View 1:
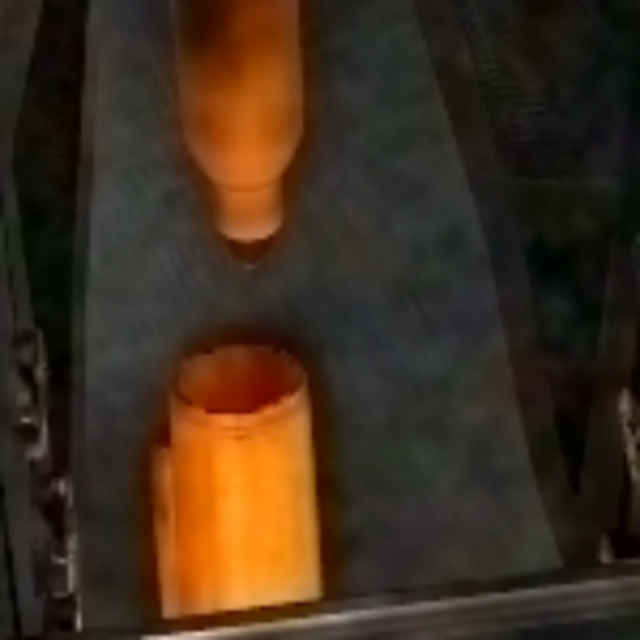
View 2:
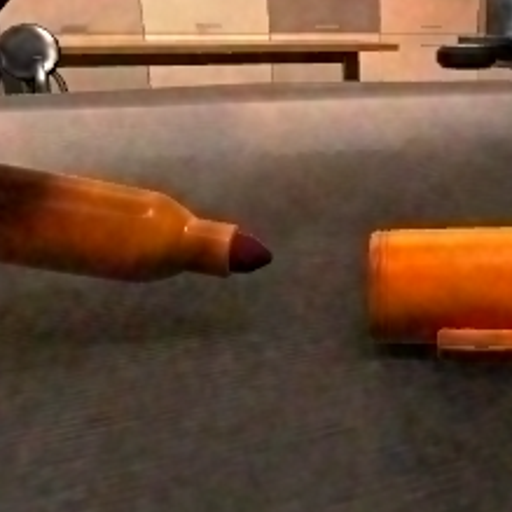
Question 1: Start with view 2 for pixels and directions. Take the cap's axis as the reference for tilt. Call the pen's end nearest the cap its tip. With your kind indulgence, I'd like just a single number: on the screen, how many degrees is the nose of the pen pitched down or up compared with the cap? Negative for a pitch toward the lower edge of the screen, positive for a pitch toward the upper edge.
-10°

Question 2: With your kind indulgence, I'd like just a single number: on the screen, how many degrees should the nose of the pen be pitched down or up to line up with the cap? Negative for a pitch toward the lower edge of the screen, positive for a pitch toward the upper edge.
+10°

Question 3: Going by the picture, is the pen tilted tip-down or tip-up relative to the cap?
tip-down

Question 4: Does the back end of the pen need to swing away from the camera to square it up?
Yes

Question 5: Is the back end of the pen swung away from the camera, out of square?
No

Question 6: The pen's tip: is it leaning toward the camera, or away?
away

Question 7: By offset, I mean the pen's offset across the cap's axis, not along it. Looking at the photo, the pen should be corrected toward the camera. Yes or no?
Yes

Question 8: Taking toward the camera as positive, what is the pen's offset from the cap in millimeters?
-0.7 mm

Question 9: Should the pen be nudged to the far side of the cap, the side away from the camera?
No

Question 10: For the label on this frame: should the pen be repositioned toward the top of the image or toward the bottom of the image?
Bottom
